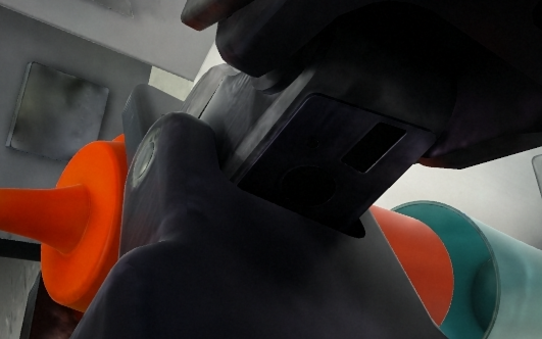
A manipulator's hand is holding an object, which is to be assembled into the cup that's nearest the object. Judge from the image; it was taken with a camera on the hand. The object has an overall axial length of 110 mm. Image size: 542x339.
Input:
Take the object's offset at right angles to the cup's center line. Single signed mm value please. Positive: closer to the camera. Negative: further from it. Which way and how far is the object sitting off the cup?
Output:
2.0
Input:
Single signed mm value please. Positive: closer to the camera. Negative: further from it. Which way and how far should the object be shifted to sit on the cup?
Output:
-2.0
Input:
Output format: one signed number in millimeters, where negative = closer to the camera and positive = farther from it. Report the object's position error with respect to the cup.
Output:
-2.0
